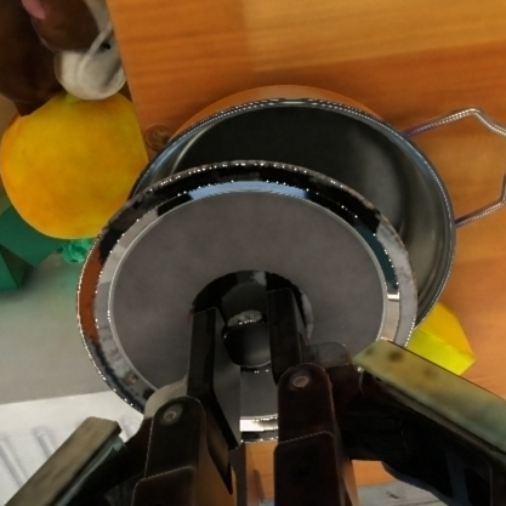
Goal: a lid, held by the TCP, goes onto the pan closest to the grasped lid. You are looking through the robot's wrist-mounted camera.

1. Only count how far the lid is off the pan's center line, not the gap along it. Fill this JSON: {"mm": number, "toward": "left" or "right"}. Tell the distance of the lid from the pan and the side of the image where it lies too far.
{"mm": 12.7, "toward": "left"}
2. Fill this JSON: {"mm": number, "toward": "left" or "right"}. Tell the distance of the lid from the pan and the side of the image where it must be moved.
{"mm": 12.7, "toward": "right"}
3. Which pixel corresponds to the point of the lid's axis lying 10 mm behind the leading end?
(251, 336)
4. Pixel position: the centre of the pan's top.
(290, 263)
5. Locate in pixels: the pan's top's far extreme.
(295, 384)
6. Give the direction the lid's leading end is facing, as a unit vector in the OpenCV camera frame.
[-0.09, -0.54, 0.84]
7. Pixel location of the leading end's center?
(251, 316)
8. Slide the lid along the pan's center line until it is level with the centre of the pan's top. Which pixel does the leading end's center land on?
(250, 300)
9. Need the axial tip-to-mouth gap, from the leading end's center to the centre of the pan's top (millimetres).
7.9 mm
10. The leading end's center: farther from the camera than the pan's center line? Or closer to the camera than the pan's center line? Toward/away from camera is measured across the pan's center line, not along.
Farther
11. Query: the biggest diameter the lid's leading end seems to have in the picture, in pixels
336 px
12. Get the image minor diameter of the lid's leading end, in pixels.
276 px
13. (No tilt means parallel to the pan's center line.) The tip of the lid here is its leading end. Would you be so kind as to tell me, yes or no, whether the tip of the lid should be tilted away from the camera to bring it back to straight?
No
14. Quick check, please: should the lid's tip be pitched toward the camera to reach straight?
Yes
